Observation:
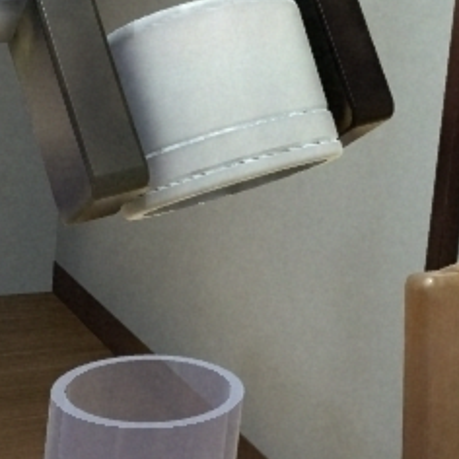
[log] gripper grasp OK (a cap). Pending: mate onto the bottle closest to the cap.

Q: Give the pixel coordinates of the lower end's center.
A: (237, 188)
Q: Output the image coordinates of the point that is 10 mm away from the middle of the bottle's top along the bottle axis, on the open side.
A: (156, 315)
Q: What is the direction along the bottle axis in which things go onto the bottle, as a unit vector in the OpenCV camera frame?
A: [-0.11, 0.98, 0.14]
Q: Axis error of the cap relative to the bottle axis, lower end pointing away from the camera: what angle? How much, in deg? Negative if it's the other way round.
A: -15
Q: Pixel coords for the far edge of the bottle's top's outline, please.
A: (156, 353)
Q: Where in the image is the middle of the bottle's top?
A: (150, 387)
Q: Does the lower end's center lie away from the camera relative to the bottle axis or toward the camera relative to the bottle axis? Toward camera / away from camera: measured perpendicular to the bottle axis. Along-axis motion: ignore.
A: away
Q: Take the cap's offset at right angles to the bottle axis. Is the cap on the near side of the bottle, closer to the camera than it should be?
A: No
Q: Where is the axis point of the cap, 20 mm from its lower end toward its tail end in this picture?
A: (196, 52)
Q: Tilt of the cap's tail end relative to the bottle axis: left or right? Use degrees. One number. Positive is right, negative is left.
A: -21
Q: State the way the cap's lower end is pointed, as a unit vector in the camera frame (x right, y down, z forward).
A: [0.30, 0.95, -0.03]
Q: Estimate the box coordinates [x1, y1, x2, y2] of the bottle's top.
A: [50, 354, 243, 427]
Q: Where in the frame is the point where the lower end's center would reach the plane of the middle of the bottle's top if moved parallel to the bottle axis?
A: (222, 368)
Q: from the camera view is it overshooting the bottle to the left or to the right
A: to the right
